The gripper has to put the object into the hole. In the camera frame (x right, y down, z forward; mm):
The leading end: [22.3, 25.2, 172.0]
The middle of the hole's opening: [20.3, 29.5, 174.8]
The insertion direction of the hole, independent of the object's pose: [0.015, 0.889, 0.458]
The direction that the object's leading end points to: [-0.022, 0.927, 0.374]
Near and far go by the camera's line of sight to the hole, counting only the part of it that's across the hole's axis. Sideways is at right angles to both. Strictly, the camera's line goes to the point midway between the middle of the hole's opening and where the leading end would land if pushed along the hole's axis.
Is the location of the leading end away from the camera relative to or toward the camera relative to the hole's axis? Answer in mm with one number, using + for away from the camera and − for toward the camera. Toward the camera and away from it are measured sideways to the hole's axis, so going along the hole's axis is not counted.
0

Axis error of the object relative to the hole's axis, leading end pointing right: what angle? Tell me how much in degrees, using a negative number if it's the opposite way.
-1.3

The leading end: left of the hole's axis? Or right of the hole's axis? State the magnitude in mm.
right, 2 mm

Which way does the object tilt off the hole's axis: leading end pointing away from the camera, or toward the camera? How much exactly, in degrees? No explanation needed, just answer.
toward, 5.6°
